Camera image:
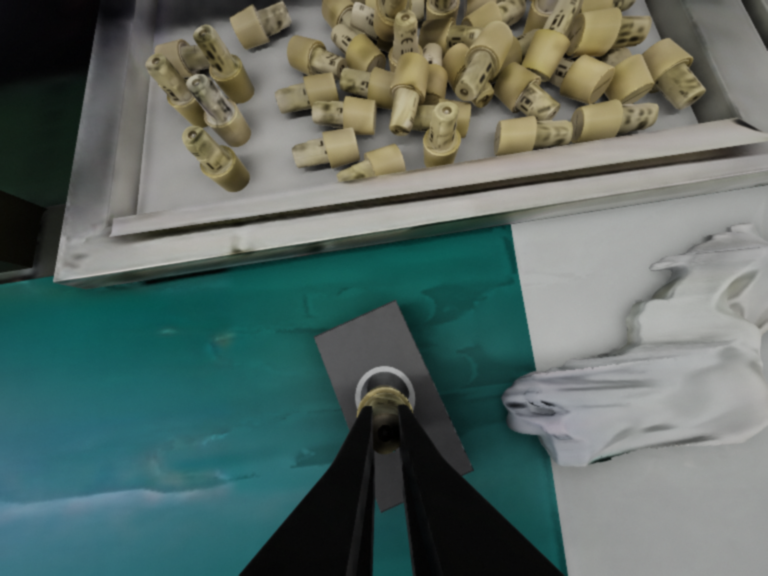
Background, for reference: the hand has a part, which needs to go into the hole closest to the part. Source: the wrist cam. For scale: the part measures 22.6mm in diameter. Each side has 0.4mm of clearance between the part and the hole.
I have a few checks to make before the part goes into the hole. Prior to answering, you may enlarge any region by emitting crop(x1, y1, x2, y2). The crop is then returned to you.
crop(320, 360, 460, 500)
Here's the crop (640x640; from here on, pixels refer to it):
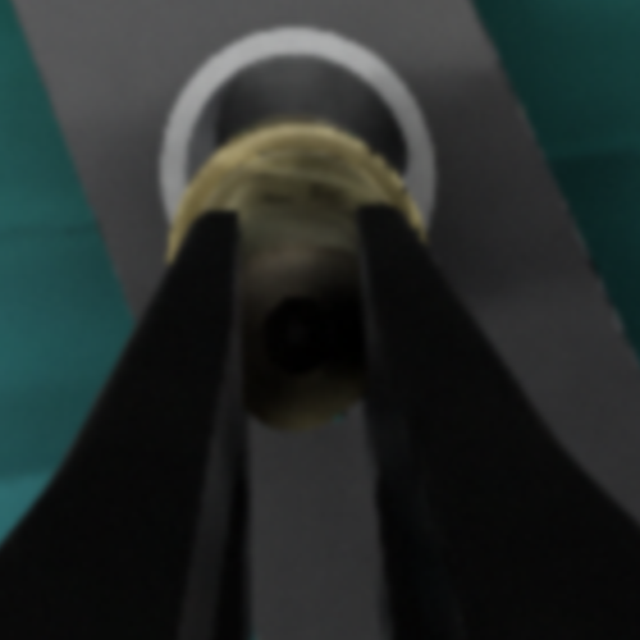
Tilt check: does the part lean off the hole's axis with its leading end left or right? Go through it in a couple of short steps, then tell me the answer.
Leading end at (296, 217)
30 mm back along its center line: (299, 293)
If it were straight, that would be at (265, 298)
The difference has a component of 33.7 px right
At about 12.82 px/mm, that's 33.7 / 12.82 = 2.6 mm
Its tail end leans asin(2.6 / 30) = 5° that way, so its leading end points left
Answer: Left
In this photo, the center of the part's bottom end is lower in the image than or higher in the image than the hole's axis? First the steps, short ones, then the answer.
Leading end at (296, 217), hole at (297, 171)
Gap along the axis ≈ 2.2 mm
Pushed straight in, it lands at (297, 213)
Its miss has a component of 41.4 px down in the image
Scale that way ≈ 10.4 px/mm
Offset = 41.4 / 10.4 = 4.0 mm
Answer: Lower
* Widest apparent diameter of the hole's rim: 242 px
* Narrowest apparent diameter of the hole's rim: 224 px
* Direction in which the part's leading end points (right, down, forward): [-0.01, 0.20, 0.98]
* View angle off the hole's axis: 10°
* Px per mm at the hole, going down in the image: 10.3
